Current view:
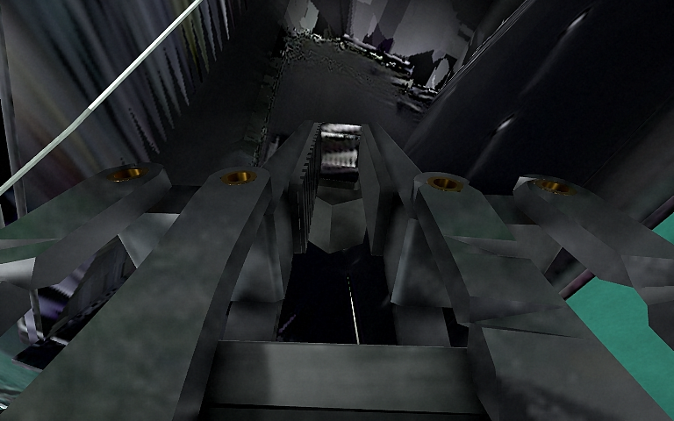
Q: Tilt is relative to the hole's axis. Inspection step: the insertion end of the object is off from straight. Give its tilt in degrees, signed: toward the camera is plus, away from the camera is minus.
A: -5.7°
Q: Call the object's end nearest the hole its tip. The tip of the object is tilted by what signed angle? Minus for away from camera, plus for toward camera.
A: -5.7°
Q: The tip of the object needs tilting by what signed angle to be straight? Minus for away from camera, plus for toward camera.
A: +5.7°
